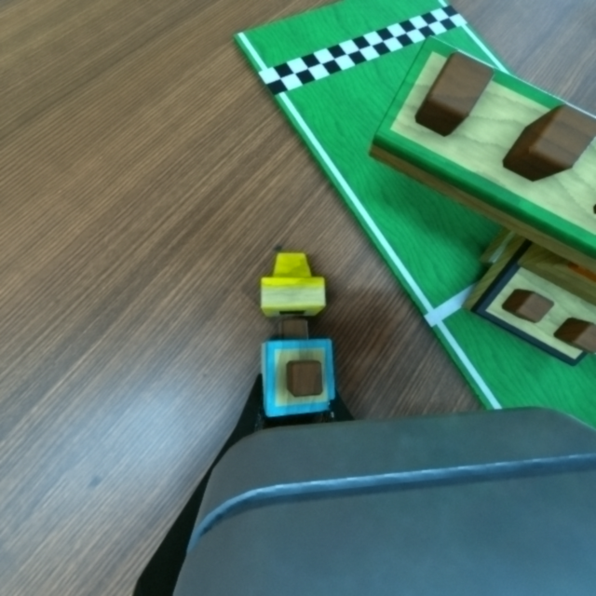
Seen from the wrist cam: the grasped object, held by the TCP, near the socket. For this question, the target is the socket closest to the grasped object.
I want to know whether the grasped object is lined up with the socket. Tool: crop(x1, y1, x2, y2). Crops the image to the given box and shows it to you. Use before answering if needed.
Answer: crop(240, 280, 360, 400)
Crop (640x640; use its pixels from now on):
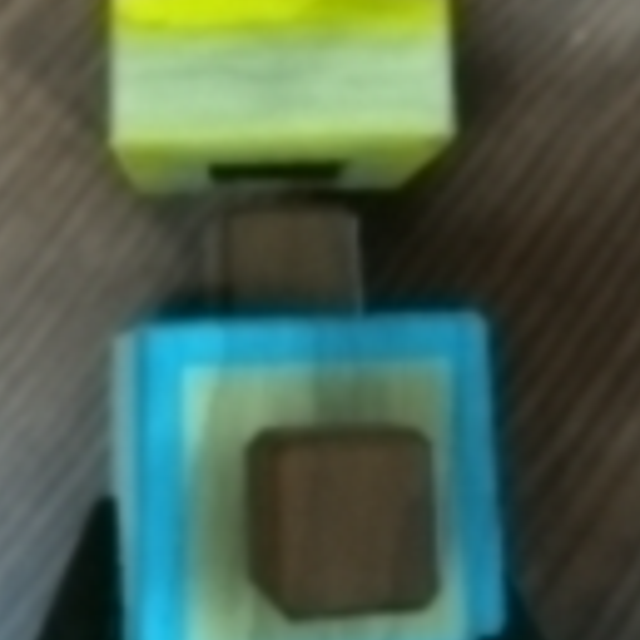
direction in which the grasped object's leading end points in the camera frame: [-0.03, -0.98, 0.21]
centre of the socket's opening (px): (276, 171)
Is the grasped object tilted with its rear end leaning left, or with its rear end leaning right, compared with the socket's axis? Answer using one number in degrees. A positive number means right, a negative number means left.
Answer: 0
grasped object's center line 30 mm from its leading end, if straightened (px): (286, 519)
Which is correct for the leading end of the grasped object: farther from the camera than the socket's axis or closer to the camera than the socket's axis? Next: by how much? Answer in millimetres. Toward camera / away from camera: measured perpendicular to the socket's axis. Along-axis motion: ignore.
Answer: Can't tell exactly from this view: somewhere between 10.0 mm closer and 6.0 mm farther. I'd look again from closer, or from another side.
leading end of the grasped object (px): (278, 209)
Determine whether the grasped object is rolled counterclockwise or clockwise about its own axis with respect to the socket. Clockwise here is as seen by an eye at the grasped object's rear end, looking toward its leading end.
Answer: clockwise
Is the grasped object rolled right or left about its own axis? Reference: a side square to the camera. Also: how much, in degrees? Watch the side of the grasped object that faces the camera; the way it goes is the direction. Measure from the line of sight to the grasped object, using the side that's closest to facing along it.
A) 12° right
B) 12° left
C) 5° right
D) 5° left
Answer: A
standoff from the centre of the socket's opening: 4.0 mm
